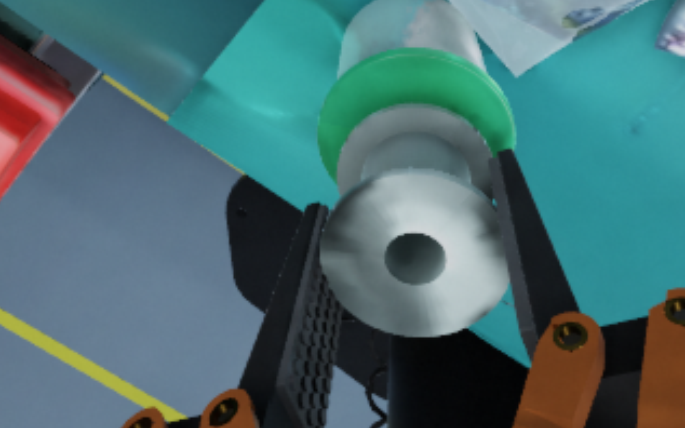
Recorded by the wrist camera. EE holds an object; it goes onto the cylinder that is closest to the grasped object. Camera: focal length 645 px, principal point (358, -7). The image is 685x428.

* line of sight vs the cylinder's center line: 34.8 degrees
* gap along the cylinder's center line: 10.0 mm
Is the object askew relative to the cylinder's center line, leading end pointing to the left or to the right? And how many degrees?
right, 1.0 degrees
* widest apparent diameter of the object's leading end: 158 px
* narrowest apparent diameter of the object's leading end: 138 px
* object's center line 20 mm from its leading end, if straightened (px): (416, 218)
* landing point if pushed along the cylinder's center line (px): (415, 155)
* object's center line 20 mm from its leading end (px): (415, 212)
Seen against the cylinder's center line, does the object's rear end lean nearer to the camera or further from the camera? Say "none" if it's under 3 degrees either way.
nearer
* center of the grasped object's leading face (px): (415, 174)
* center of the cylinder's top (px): (415, 142)
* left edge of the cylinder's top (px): (316, 142)
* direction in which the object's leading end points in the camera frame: [0.09, -0.28, 0.96]
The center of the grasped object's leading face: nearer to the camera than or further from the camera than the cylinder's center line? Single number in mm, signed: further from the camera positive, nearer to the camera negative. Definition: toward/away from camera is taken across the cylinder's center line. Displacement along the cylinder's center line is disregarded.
5.3
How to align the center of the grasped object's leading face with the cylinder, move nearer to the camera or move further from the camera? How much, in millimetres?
nearer, 5.3 mm
